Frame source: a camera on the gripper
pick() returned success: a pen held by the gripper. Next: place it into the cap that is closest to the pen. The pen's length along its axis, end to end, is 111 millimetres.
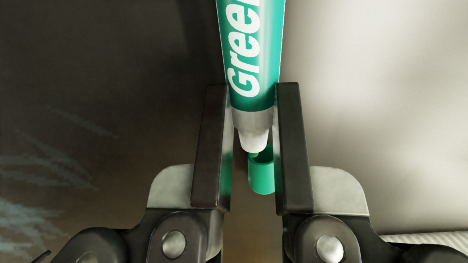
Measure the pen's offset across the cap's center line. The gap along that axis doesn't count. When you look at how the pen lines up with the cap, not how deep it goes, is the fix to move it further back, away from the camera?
Yes
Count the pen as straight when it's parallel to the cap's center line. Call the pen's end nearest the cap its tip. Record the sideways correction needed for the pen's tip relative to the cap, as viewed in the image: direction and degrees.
Right, 5°
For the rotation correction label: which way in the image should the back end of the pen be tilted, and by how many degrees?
Left, 5°
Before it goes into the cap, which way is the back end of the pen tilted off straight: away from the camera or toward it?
The back end is tilted 4° toward the camera.
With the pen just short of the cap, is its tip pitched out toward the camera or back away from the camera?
Back away from the camera
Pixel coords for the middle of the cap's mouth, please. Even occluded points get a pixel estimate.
[263, 153]
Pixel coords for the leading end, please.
[253, 155]
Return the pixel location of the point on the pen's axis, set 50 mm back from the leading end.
[251, 40]
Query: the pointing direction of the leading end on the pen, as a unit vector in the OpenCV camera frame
[0.08, 0.75, 0.66]
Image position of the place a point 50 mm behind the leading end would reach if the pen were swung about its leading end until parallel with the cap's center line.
[235, 39]
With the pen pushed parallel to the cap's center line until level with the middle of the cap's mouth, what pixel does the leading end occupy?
[255, 167]
